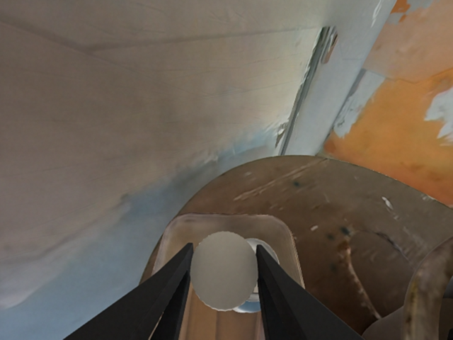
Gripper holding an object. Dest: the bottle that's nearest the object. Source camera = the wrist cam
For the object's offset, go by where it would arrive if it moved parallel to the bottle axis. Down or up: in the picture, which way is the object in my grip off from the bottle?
down
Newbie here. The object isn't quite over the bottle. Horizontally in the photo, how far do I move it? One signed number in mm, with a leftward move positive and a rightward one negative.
-20 mm
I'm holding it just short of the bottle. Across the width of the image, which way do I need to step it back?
To the right.
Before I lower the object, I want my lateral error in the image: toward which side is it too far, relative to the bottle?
The left.
